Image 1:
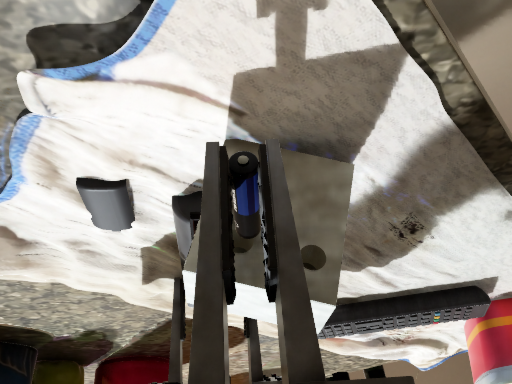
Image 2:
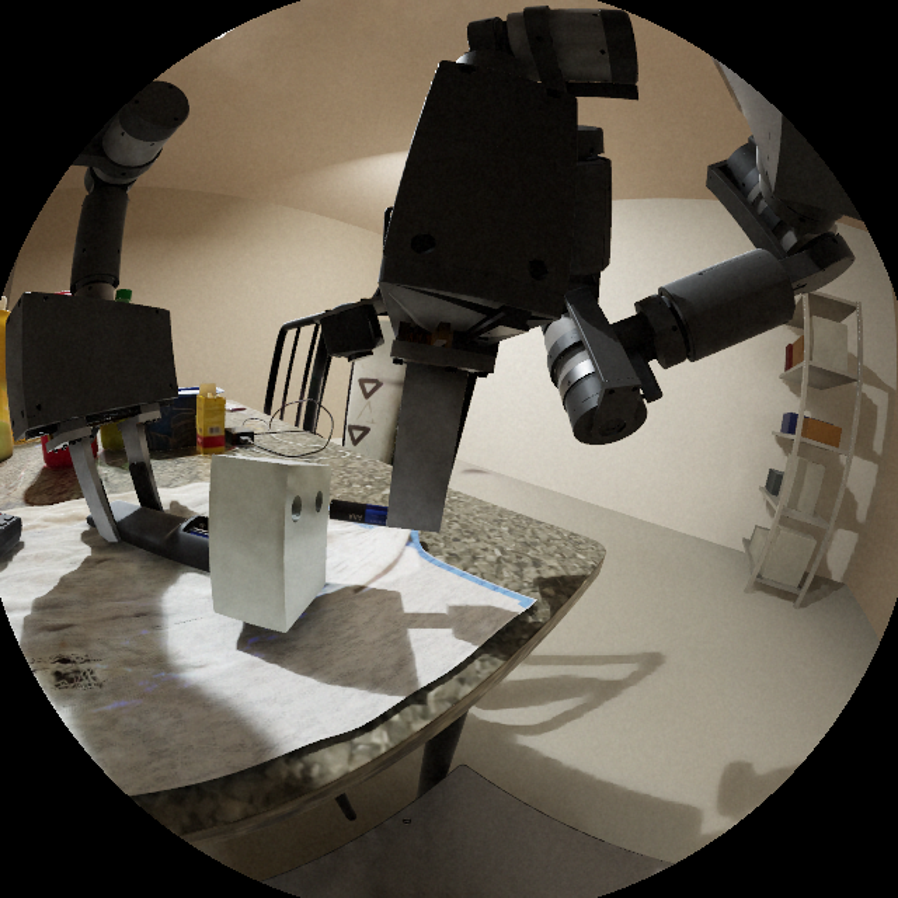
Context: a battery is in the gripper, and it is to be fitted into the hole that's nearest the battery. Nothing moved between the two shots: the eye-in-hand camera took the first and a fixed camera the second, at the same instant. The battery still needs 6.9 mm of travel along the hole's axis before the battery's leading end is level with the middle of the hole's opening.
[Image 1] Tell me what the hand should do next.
Tilt the battery's back end 6.2° right and 2.9° toward the camera, pivoting on its leading end. Move the battery 3 mm left and 2 mm toward the camera. Then push it straight in.
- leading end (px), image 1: (248, 229)
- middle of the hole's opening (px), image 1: (239, 240)
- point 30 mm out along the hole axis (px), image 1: (243, 203)
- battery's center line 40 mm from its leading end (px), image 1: (243, 167)
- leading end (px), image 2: (330, 508)
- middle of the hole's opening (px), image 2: (319, 501)
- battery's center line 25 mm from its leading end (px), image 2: (379, 515)
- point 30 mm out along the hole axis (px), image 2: (376, 508)
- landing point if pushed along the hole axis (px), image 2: (317, 507)
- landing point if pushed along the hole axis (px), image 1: (247, 236)
